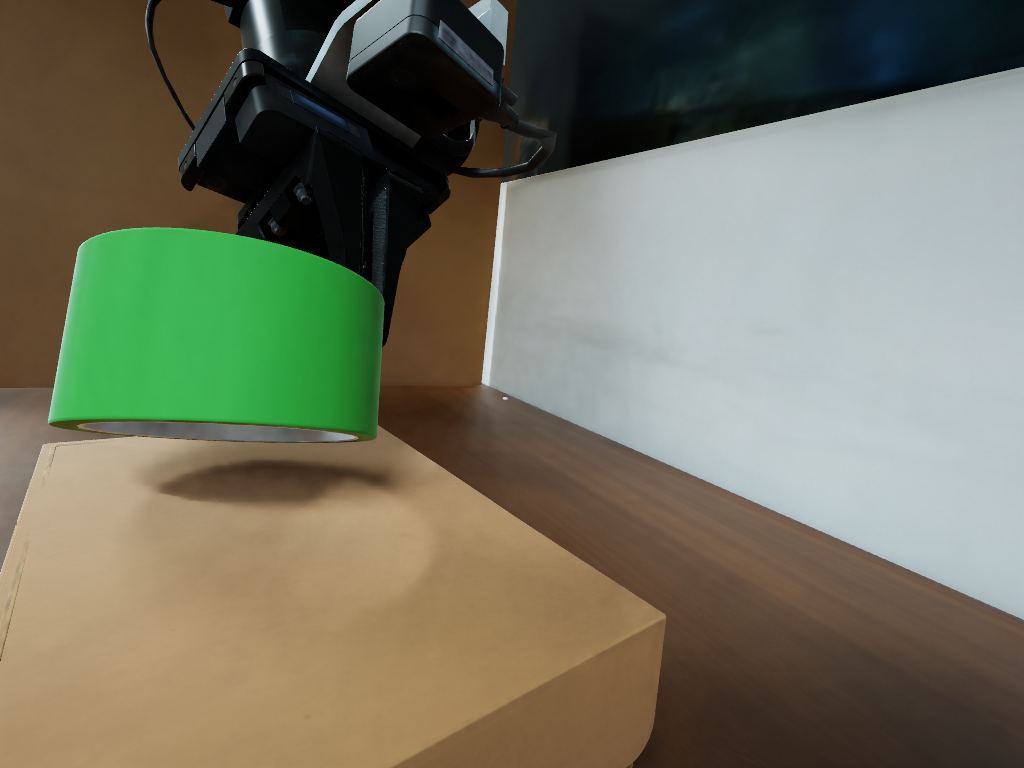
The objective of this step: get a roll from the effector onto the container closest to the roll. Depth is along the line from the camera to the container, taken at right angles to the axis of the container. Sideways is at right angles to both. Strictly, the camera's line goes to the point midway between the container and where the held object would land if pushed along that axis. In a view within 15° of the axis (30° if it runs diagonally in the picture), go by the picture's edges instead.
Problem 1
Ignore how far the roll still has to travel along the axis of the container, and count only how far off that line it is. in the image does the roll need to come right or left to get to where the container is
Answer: right

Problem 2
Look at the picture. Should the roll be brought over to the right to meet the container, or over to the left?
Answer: right

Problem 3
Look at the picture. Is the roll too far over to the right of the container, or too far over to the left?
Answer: left

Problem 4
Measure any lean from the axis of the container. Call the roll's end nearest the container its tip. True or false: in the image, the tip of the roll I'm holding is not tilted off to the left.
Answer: False

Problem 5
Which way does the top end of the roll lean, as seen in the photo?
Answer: Right

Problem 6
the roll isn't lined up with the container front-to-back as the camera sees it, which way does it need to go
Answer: forward, toward the camera

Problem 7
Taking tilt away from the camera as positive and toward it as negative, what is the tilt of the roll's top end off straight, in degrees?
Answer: +21°

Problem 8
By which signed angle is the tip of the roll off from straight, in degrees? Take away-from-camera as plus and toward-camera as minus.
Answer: -21°

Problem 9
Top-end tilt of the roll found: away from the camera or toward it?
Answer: The top end is tilted 21° away from the camera.
